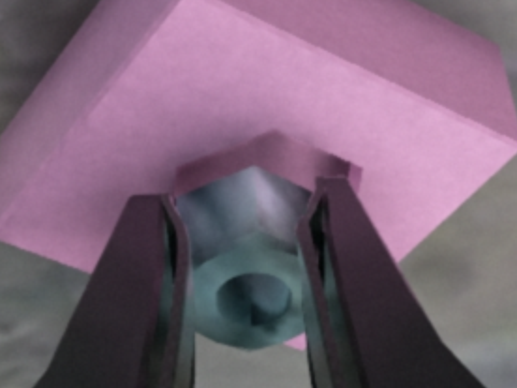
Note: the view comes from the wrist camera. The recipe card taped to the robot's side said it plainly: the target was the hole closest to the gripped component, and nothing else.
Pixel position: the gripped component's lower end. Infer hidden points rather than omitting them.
(249, 223)

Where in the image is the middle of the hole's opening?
(265, 205)

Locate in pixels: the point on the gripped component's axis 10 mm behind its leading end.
(253, 292)

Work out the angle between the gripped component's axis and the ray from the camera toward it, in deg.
45 deg

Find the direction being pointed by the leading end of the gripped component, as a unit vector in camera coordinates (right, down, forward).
[-0.06, -0.62, 0.78]

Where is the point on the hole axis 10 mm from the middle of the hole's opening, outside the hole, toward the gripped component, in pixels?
(270, 276)

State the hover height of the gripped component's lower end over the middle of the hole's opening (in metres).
0.003 m

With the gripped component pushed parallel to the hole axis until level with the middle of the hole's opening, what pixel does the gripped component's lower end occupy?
(248, 205)

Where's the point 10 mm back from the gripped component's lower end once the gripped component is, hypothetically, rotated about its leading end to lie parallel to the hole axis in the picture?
(253, 296)

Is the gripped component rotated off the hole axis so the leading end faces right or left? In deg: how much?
0 deg

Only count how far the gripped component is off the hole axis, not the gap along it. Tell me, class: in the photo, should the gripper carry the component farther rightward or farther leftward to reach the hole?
It should carry it farther rightward.

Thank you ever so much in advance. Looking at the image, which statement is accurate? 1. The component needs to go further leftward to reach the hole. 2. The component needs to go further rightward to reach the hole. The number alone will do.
2

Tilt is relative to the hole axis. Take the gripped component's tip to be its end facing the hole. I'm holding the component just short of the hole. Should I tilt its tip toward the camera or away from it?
Toward the camera.

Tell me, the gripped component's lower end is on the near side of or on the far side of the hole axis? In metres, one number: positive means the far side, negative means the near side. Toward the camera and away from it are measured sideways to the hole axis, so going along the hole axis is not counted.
0.000
